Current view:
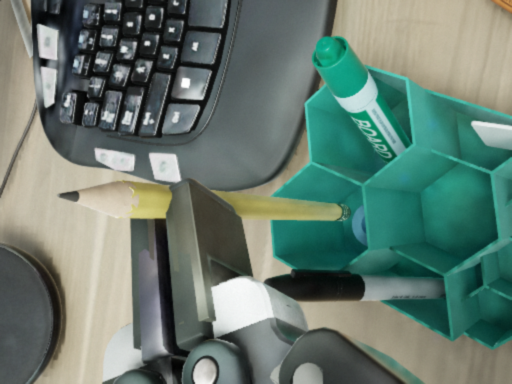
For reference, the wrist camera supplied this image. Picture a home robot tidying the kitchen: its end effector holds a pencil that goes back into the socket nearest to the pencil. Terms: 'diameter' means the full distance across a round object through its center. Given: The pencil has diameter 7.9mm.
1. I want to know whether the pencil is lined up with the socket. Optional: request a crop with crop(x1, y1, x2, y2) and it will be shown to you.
crop(280, 120, 440, 280)
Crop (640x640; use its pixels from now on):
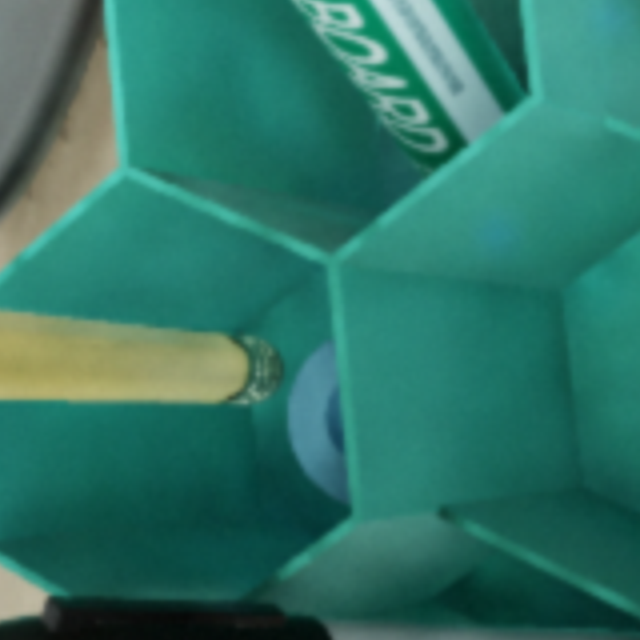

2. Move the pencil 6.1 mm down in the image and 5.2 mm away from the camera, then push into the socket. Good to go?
No. Tilt the pencil's tail end 9° away from the camera, pivoting on its leading end. Then make that move, and push it straight in.

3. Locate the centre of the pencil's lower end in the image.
(252,370)

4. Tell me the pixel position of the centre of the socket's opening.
(370,418)

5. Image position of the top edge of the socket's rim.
(369,369)

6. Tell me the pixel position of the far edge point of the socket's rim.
(325,418)

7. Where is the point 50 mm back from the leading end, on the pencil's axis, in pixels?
(110,361)

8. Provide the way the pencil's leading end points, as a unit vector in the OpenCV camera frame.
[0.41, 0.05, 0.91]

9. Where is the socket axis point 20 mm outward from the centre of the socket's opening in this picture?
(311,419)

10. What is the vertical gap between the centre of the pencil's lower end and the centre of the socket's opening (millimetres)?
49.2 mm

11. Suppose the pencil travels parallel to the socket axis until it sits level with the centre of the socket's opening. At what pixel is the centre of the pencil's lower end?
(406,372)
